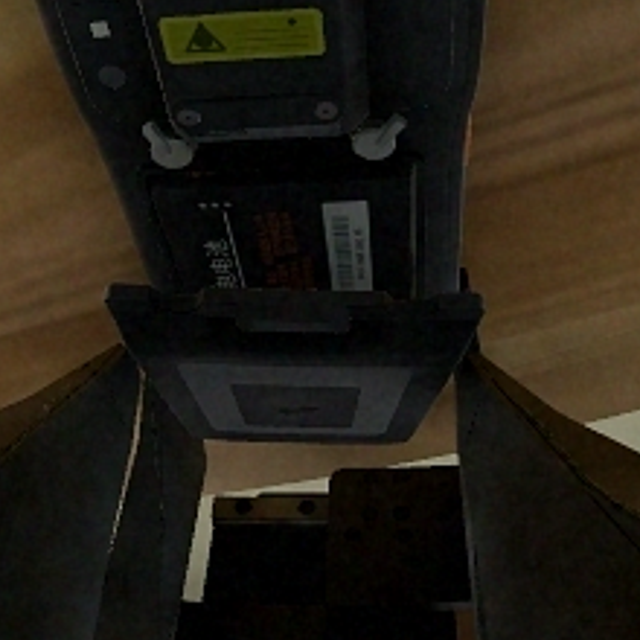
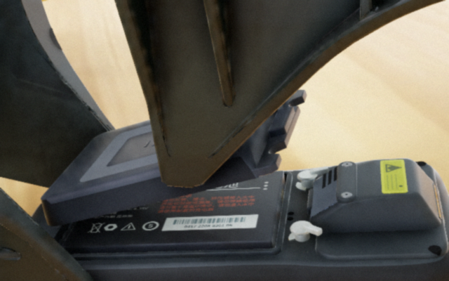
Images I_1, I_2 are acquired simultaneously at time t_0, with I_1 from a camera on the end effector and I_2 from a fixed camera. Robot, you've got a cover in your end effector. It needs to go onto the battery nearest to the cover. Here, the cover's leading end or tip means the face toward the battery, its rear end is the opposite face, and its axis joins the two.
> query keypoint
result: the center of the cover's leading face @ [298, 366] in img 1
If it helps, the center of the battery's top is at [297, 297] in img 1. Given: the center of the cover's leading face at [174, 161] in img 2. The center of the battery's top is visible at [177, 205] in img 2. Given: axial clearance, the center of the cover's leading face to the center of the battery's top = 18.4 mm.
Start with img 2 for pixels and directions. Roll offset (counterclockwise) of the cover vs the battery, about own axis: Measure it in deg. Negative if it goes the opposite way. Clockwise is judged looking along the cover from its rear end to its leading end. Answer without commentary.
-6
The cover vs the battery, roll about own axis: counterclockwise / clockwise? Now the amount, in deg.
clockwise, 6°
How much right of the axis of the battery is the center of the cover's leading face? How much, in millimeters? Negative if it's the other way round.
+1.7
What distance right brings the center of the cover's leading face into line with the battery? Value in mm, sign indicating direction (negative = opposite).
-1.7
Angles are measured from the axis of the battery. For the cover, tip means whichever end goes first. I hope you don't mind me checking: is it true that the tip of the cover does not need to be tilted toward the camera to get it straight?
Yes
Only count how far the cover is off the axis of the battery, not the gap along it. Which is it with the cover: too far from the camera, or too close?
Too close to the camera, 1.6 mm.
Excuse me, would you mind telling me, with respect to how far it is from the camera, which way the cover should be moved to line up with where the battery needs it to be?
Farther from the camera
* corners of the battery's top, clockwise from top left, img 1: [144, 189], [413, 178], [412, 375], [216, 379]
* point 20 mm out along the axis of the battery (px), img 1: [294, 378]
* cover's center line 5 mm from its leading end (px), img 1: [297, 390]
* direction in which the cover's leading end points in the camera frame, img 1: [0.01, -0.88, 0.48]
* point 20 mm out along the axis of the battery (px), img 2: [168, 156]
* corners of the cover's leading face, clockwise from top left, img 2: [98, 152], [308, 94], [277, 173], [30, 232]
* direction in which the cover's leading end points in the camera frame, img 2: [0.37, 0.87, 0.34]
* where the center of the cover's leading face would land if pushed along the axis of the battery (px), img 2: [182, 206]
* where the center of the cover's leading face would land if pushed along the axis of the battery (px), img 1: [301, 292]
